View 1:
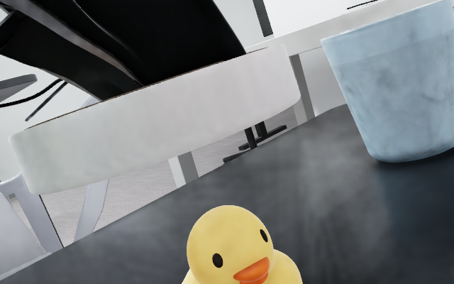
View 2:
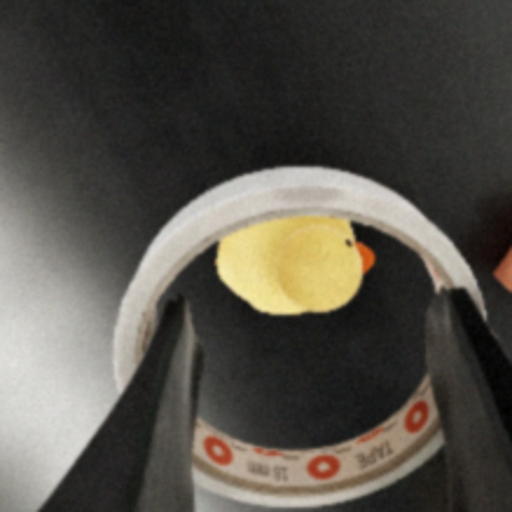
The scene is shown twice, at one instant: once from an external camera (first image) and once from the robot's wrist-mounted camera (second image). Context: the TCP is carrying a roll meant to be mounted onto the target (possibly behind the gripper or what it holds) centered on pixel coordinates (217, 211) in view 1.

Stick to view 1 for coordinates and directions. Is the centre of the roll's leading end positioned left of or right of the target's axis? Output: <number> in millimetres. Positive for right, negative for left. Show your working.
Leading end at [170, 141], target at [217, 211]
Gap along the axis ≈ 25.3 mm
Pushed straight on, it lands at [195, 212]
Its miss has a component of 21.3 px left
Scale that way ≈ 3.07 px/mm
Offset = 21.3 / 3.07 = 6.9 mm
Answer: -6.9

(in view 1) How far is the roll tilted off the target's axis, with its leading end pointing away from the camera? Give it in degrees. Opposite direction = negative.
0

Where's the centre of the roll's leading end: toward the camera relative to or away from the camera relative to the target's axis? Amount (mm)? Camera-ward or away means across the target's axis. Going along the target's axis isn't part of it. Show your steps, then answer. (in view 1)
View 1: leading end at [170, 141], target at [217, 211]
View 2: leading end at [304, 340], target at [324, 284]
Let g be the gap along the axis, d the offset away from view 1's camera, and s the offset to the right in view 1
s ≈ -6.9 mm
In view 1 it looks 26.5 mm out along the axis: 0.96 g + 0.28 d + 0.01 s = 26.5
In view 2 it looks -10.3 mm across the axis (right is positive): -0.87 d + 0.49 s = -10.3
Solving: g = 25.4 mm, d = 8.0 mm
Answer: 8.0 mm away

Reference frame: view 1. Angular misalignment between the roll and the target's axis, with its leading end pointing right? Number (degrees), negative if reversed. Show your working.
Leading end at [170, 141]
10 mm back along its center line: [159, 112]
If it were straight, that would be at [159, 112]
The difference has a component of 0.4 px left
At about 3.11 px/mm, that's 0.4 / 3.11 = 0.1 mm
Its rear end leans asin(0.1 / 10) = 1° that way, so its leading end points right
Answer: 1
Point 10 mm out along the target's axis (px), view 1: [207, 182]
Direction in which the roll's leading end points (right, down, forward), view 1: [0.32, 0.93, 0.15]
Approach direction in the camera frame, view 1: [0.31, 0.94, 0.15]
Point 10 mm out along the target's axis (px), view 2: [329, 297]
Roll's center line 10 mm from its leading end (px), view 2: [308, 359]
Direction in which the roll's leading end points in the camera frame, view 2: [-0.16, -0.51, 0.84]
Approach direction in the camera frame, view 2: [-0.17, -0.50, 0.85]
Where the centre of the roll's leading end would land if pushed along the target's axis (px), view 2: [295, 301]

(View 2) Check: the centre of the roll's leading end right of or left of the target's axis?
Left

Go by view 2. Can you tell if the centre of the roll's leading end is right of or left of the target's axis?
Left

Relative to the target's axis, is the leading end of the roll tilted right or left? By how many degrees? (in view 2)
1° right
